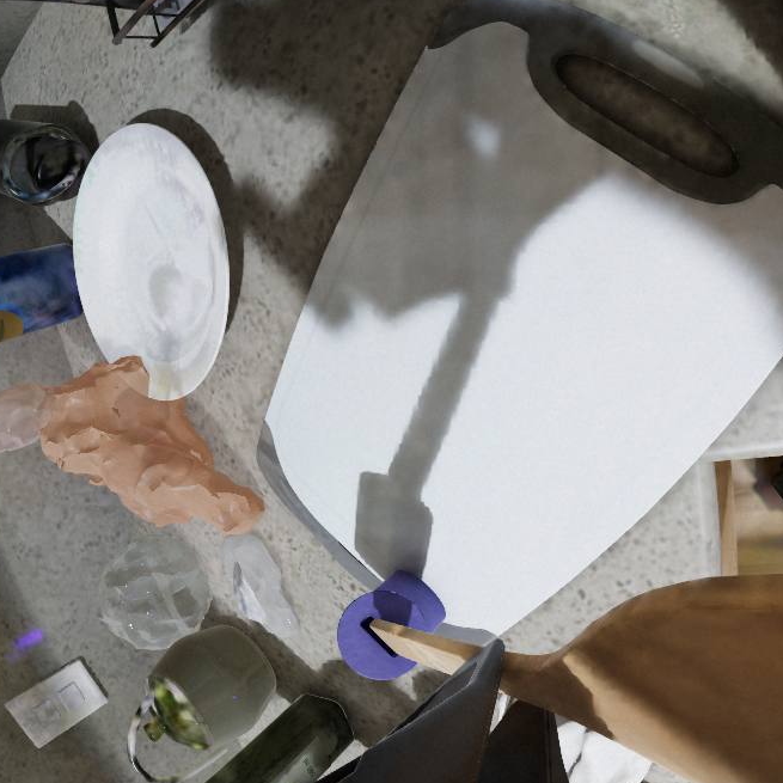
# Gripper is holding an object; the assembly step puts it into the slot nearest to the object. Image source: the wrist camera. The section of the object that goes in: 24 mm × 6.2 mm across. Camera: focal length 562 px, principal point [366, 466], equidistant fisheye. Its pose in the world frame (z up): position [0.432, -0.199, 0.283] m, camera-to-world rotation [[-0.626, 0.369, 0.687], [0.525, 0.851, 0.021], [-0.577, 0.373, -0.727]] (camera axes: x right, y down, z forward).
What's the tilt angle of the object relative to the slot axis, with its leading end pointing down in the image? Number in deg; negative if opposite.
-5

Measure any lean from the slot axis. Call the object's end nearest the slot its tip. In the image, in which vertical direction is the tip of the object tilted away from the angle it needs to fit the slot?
Up

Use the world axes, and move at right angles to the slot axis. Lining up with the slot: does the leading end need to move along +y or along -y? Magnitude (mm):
-y, 1.5 mm

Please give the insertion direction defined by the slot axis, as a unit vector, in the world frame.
[0.77, 0.28, -0.57]

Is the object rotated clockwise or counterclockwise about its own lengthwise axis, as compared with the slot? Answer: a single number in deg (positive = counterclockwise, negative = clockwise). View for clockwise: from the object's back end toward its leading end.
0

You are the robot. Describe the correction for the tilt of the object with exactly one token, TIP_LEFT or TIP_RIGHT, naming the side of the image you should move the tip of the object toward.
TIP_RIGHT

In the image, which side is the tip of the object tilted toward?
Left

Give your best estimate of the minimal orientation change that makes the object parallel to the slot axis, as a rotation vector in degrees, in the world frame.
[5, 5, 9]

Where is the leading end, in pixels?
[386, 636]

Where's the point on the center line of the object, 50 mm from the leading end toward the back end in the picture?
[409, 644]

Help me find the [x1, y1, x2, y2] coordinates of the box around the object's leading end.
[368, 618, 403, 653]

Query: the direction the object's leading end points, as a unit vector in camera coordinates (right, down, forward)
[-0.18, 0.22, 0.96]

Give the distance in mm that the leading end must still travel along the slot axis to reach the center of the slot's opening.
Hard to tell from nearly end-on: roughly 0 to 9 mm. A side view would help.

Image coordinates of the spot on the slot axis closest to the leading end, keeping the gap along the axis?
[382, 635]

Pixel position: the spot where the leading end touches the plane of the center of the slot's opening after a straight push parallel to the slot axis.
[385, 636]

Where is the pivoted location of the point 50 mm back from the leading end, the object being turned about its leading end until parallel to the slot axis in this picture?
[390, 634]
